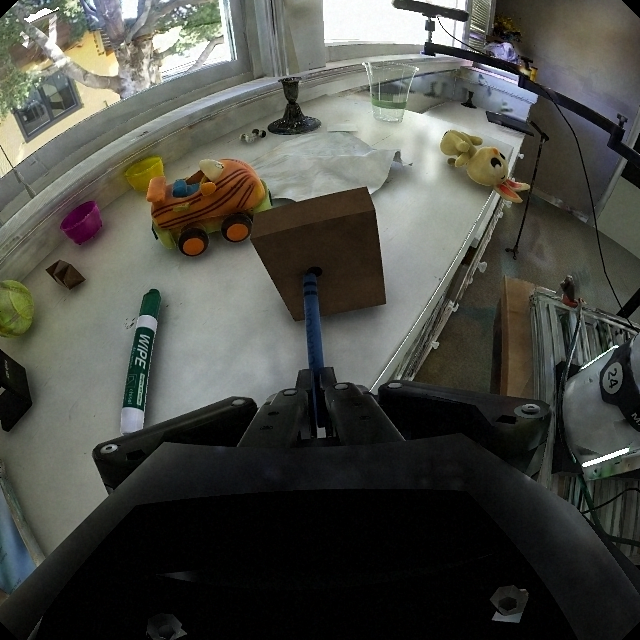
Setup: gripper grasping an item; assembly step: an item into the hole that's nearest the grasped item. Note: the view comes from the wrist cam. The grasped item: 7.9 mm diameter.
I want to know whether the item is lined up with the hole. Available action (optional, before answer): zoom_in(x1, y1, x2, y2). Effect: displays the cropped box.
zoom_in(250, 250, 350, 350)
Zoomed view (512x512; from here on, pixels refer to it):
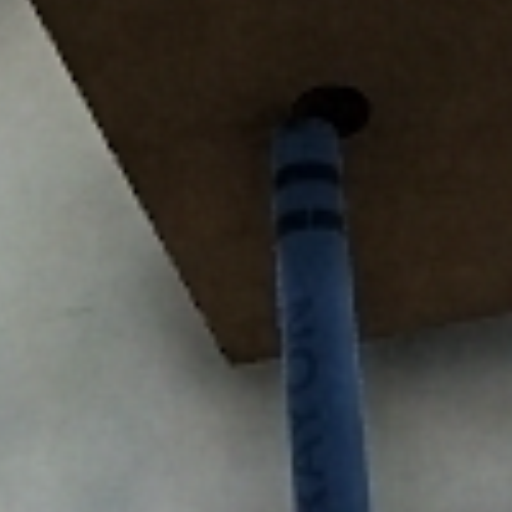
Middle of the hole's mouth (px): (331, 112)
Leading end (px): (302, 131)
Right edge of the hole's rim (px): (371, 109)
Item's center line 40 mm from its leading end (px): (329, 465)
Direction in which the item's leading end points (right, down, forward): [-0.08, -0.92, 0.38]
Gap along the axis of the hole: 2.4 mm
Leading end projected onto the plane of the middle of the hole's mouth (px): (301, 116)
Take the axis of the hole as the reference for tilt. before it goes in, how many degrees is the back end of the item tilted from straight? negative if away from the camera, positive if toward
-12.3°
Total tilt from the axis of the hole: 12.3 deg
